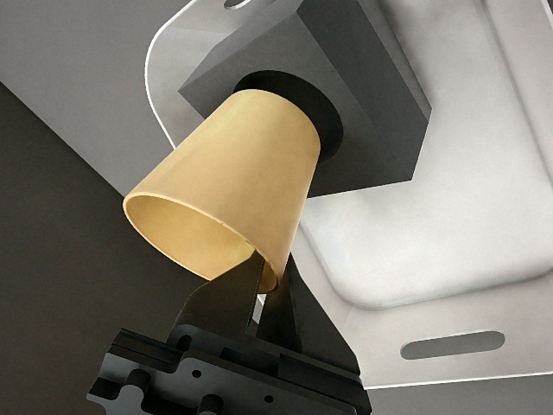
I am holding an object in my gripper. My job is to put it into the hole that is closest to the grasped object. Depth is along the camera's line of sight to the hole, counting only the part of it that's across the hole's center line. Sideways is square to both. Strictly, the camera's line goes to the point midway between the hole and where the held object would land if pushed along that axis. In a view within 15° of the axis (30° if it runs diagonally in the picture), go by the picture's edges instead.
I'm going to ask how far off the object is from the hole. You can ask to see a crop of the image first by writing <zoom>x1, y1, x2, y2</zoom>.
<zoom>170, 50, 440, 320</zoom>
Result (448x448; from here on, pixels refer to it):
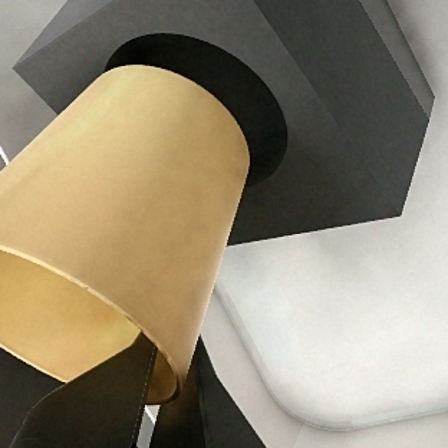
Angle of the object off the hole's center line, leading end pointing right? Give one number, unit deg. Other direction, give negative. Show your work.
Leading end at (167, 136)
50 mm back along its center line: (96, 255)
If it were straight, that would be at (97, 256)
The difference has a component of 2.0 px left
At about 3.52 px/mm, that's 2.0 / 3.52 = 0.6 mm
Its rear end leans asin(0.6 / 50) = 1° that way, so its leading end points right
Final answer: 1
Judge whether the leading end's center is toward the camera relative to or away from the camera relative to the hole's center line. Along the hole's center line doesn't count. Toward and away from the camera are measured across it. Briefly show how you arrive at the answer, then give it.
Leading end at (167, 136), hole at (191, 119)
Gap along the axis ≈ 6.9 mm
Pushed straight in, it lands at (176, 122)
Its miss has a component of 10.2 px away from the camera
Scale that way ≈ 2.03 px/mm
Offset = 10.2 / 2.03 = 5.0 mm
Final answer: away
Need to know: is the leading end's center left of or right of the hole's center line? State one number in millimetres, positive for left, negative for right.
4.0
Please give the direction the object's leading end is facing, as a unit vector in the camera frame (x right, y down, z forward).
[0.40, -0.77, 0.49]
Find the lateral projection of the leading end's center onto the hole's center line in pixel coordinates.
(183, 134)
